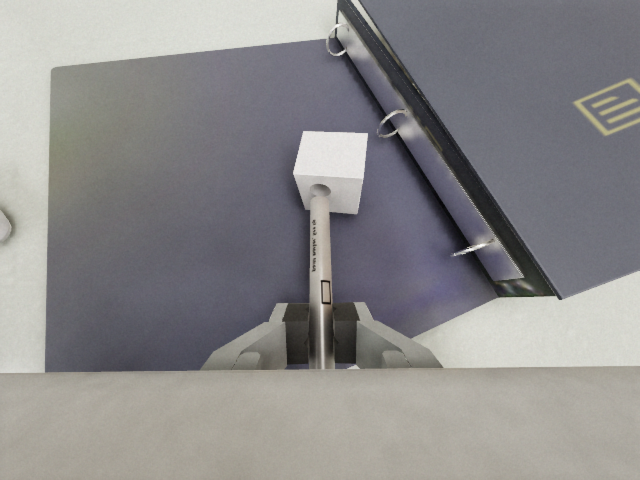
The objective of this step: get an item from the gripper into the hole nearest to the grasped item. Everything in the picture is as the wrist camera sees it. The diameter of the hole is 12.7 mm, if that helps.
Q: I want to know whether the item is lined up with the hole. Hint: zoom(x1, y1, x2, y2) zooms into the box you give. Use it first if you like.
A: zoom(270, 160, 370, 260)
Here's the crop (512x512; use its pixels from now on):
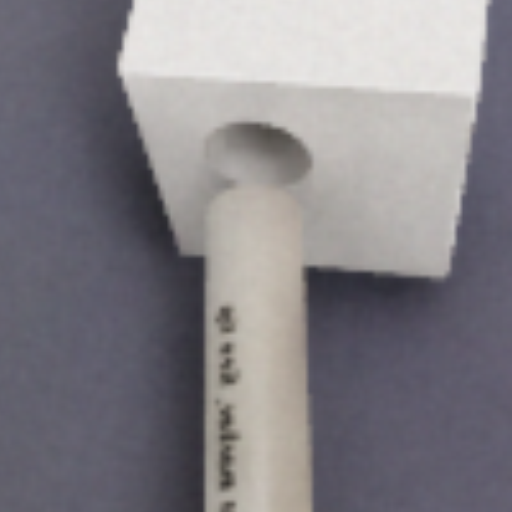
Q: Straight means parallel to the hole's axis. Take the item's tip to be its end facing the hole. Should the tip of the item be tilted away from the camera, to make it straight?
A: No
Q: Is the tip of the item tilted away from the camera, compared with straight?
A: Yes
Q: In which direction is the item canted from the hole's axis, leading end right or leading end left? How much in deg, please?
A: 9° left
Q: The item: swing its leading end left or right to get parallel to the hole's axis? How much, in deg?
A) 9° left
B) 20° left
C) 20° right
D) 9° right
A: D
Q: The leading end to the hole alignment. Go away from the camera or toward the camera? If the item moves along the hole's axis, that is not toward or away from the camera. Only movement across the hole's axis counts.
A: Toward
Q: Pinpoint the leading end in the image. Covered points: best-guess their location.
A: (254, 208)
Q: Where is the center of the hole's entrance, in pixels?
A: (257, 156)
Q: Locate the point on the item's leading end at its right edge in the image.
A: (300, 211)
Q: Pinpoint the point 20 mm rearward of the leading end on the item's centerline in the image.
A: (256, 360)
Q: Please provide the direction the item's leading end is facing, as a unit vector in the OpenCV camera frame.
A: [-0.01, -0.90, 0.44]
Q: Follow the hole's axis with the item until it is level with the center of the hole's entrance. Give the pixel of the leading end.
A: (261, 167)
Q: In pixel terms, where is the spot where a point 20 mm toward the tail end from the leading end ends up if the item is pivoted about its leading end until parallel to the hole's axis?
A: (225, 367)
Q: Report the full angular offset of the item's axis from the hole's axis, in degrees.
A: 11
